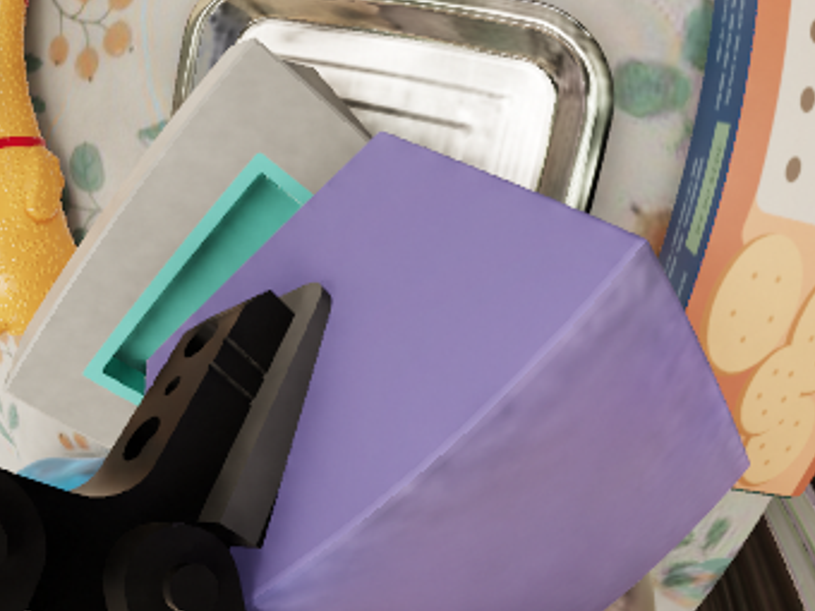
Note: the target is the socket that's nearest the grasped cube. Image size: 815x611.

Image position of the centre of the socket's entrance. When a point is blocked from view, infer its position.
(277, 341)
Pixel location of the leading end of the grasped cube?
(369, 340)
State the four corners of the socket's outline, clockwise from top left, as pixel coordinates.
(252, 165), (432, 305), (299, 470), (100, 372)
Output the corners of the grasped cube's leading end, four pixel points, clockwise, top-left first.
(371, 118), (546, 312), (366, 491), (145, 360)
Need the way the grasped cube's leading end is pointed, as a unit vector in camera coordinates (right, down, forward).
[-0.30, -0.25, 0.92]
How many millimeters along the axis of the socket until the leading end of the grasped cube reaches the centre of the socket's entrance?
33.1 mm
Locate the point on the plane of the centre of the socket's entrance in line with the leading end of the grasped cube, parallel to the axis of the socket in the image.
(321, 290)
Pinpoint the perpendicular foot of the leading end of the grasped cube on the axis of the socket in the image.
(315, 402)
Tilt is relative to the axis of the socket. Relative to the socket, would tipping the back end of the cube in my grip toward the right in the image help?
Yes
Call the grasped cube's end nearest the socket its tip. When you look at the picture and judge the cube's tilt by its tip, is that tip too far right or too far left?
The tip is too far right.
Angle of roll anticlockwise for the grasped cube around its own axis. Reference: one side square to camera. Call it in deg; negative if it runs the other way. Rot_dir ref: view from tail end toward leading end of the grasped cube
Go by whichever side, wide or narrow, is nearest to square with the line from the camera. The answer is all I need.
15
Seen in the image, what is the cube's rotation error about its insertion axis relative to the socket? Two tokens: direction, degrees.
clockwise 4
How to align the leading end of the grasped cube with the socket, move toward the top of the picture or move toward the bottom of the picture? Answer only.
down
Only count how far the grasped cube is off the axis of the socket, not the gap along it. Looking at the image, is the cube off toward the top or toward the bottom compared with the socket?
It's off toward the top of the image.
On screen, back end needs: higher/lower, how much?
Higher, 3°
